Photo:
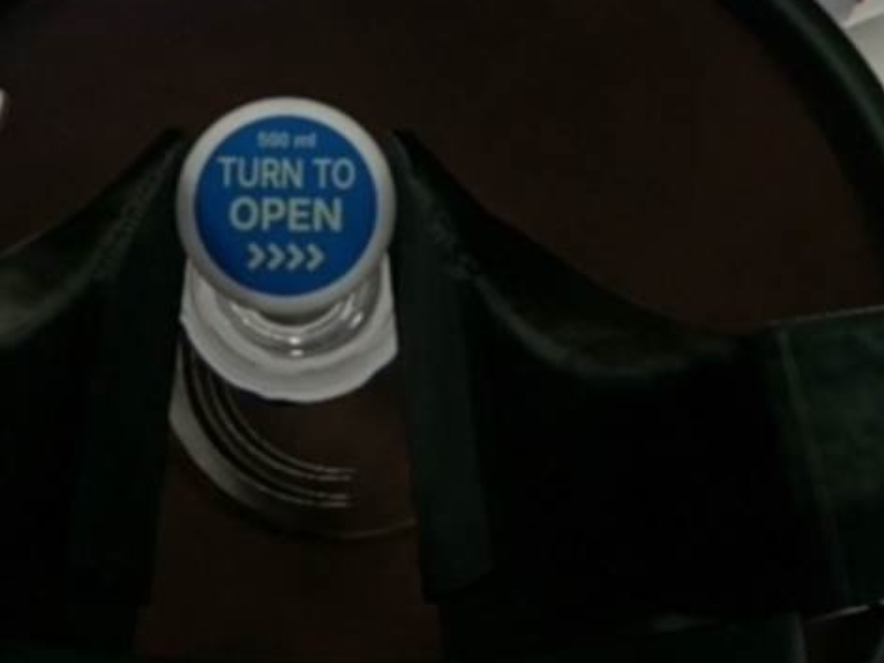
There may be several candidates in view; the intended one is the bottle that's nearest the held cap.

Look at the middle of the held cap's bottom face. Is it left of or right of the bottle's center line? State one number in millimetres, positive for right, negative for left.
0
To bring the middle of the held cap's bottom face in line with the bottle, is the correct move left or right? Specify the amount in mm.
0 mm
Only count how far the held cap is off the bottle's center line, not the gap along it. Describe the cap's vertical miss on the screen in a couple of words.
Too far up
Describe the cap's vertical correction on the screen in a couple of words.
Move it down
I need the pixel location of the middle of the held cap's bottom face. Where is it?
[287, 212]
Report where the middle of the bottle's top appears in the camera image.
[289, 273]
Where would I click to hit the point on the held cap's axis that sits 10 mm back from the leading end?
[286, 208]
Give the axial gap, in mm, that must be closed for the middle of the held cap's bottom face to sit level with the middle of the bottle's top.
Can't tell exactly when looking along the axis: about 16 to 34 mm. A side view would help.
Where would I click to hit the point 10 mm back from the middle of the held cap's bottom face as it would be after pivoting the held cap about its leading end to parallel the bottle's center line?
[285, 206]
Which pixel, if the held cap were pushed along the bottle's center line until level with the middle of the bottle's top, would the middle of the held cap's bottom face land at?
[292, 227]
